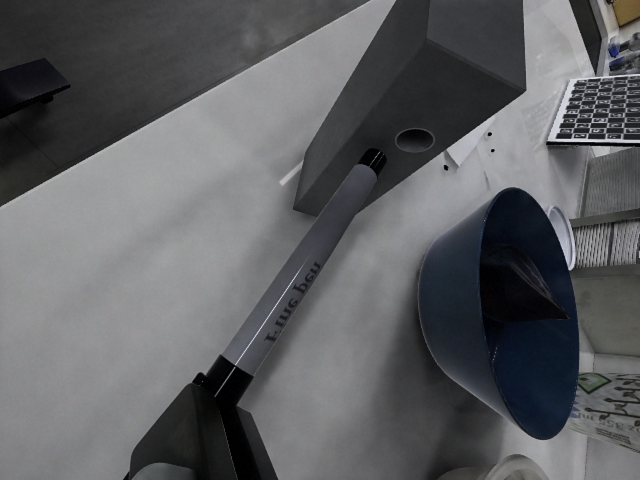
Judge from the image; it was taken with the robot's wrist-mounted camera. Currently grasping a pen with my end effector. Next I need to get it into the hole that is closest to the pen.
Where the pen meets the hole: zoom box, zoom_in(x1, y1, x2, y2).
zoom_in(270, 60, 460, 250)
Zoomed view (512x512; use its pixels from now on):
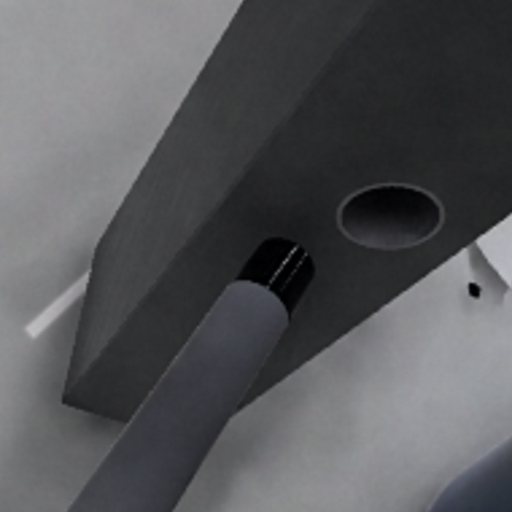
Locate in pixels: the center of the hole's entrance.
[389, 217]
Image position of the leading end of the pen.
[288, 259]
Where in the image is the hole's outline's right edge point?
[439, 220]
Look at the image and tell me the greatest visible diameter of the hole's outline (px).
99 px
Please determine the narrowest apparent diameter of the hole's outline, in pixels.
60 px
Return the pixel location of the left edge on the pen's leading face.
[259, 249]
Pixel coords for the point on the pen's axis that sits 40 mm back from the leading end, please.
[139, 481]
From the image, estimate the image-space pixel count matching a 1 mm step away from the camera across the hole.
4.8
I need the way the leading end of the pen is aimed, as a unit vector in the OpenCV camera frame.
[0.52, -0.78, 0.35]
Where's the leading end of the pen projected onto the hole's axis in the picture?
[387, 245]
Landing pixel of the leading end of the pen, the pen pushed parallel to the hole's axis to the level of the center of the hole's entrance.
[291, 233]
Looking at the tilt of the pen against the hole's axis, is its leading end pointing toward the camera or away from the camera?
Away
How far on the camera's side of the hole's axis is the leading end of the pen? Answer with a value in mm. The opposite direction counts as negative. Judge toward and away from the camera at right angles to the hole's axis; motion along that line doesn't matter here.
-5
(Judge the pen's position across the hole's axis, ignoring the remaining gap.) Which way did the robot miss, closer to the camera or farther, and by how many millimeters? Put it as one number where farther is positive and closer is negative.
+5 mm
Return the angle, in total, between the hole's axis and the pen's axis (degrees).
22°
